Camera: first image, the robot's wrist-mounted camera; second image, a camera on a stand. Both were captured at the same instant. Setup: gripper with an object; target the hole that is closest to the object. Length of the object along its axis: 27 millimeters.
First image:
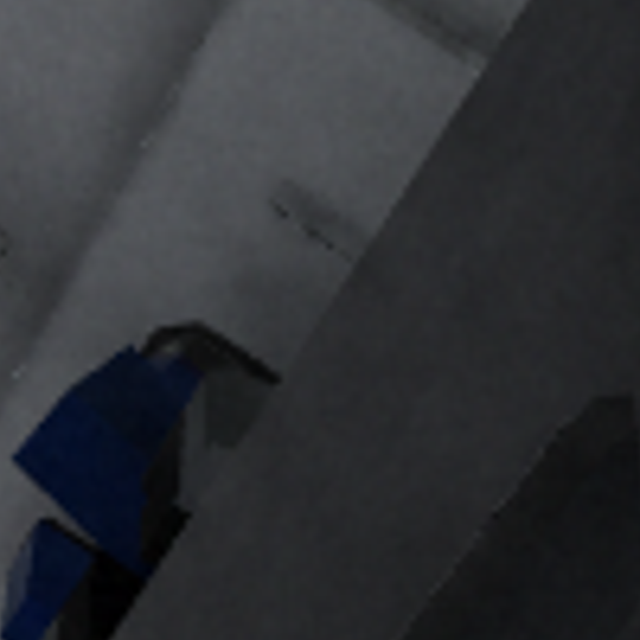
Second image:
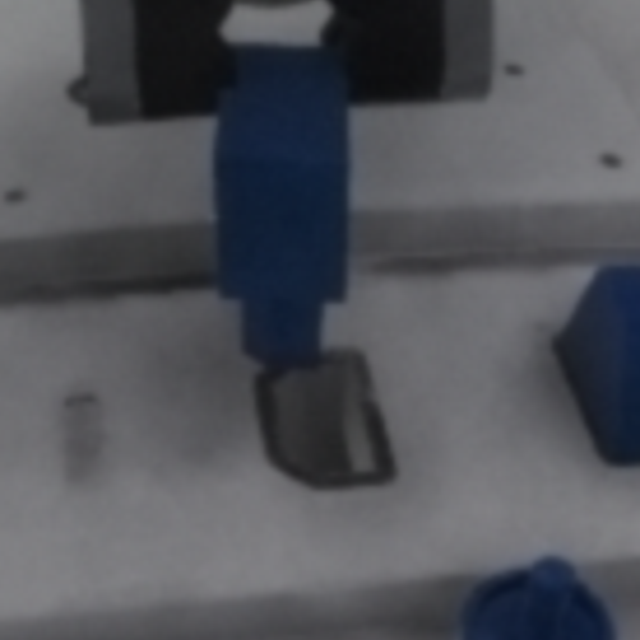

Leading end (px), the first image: [202, 410]
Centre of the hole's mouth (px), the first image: [218, 393]
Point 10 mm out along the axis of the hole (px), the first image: [193, 421]
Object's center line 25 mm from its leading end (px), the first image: [116, 488]
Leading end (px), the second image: [281, 313]
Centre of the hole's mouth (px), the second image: [320, 414]
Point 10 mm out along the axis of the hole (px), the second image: [323, 349]
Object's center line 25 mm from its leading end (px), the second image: [289, 117]
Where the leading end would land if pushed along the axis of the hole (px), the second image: [279, 413]
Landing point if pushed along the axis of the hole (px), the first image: [241, 369]

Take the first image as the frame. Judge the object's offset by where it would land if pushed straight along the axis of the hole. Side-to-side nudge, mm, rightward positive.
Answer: -3.0 mm

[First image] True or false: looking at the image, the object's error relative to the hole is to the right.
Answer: True

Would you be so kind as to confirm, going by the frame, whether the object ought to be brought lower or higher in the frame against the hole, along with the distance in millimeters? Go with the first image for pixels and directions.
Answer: Lower, 3.7 mm

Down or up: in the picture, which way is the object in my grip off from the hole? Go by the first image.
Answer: up

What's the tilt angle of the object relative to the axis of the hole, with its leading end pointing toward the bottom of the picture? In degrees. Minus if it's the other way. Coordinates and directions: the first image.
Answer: 0

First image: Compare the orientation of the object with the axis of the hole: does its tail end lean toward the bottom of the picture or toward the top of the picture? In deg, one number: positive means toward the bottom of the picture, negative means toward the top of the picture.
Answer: 0

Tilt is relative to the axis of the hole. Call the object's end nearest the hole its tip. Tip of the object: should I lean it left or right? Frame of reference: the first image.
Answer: Left.

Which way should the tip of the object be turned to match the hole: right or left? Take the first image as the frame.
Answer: Left
